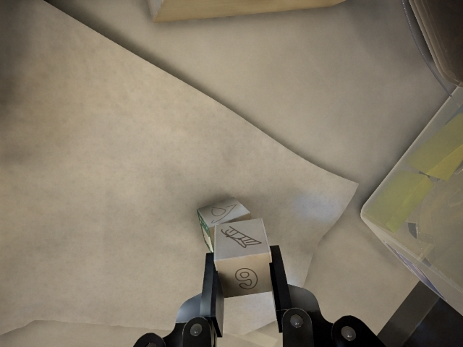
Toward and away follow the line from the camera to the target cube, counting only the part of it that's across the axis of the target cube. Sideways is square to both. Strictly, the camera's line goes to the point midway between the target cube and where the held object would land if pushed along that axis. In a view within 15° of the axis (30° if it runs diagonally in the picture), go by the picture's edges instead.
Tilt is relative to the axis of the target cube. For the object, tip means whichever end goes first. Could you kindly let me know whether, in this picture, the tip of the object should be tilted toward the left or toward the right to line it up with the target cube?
The tip should be tilted toward the left.

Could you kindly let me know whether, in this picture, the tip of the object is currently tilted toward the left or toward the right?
The tip is tilted toward the right.

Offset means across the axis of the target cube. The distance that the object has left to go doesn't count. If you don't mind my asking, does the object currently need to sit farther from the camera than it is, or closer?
farther

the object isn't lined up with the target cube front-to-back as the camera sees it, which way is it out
forward, toward the camera

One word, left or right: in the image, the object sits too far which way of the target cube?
right

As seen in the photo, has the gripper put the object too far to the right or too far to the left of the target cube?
It has put it too far to the right.
